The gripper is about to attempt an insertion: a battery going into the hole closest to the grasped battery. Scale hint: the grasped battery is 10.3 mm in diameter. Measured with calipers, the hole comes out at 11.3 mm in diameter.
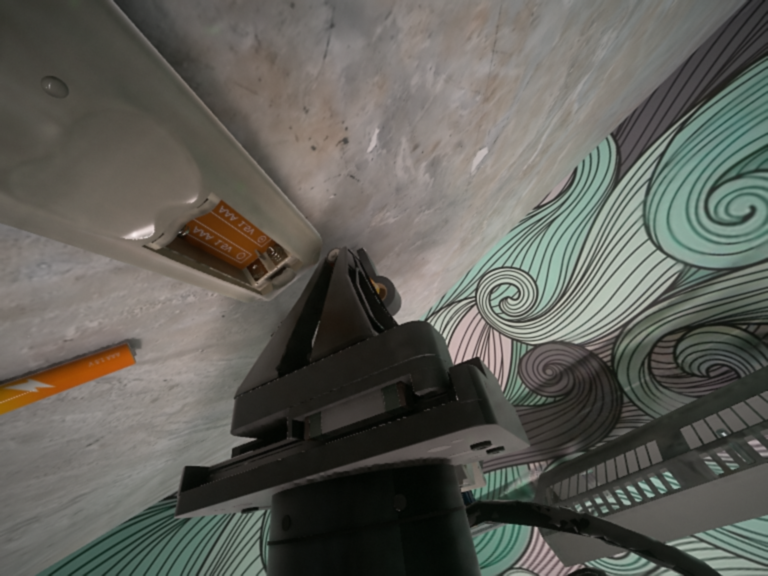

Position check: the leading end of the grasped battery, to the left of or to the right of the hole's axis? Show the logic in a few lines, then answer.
Leading end at (372, 292), hole at (377, 292)
Gap along the axis ≈ 7.0 mm
Pushed straight in, it lands at (374, 294)
Its miss has a component of 2.3 px to the left
Scale that way ≈ 1.5 px/mm
Offset = 2.3 / 1.5 = 1.5 mm
Answer: left

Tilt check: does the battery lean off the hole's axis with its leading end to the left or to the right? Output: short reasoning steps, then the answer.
Leading end at (372, 292)
30 mm back along its center line: (347, 267)
If it were straight, that would be at (360, 279)
The difference has a component of 14.3 px to the left
At about 1.78 px/mm, that's 14.3 / 1.78 = 8.0 mm
Its back end leans asin(8.0 / 30) = 15° that way, so its leading end points to the right
Answer: right

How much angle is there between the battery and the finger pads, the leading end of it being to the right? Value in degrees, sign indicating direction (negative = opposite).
-3

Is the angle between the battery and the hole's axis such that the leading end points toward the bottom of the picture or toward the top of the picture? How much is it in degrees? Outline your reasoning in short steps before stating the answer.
Leading end at (372, 292)
30 mm back along its center line: (347, 267)
If it were straight, that would be at (360, 279)
The difference has a component of 13.4 px toward the top of the picture
At about 1.76 px/mm, that's 13.4 / 1.76 = 7.6 mm
Its back end leans asin(7.6 / 30) = 15° that way, so its leading end points toward the bottom of the picture
Answer: down, 15 deg

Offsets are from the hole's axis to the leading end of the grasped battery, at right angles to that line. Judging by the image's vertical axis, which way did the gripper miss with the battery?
Down

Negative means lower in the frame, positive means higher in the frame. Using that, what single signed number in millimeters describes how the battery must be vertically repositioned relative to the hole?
+1.4 mm

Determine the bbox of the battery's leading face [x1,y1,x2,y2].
[365, 285, 379, 299]

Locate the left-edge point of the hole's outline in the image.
(368, 293)

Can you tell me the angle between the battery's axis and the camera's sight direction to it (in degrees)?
40 deg

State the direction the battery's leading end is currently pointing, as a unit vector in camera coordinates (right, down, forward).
[0.43, 0.46, 0.78]

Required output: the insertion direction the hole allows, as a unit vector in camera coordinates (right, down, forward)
[0.18, 0.24, 0.95]

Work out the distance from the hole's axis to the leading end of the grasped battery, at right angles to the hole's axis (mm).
2.1 mm

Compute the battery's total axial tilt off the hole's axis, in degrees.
22 deg
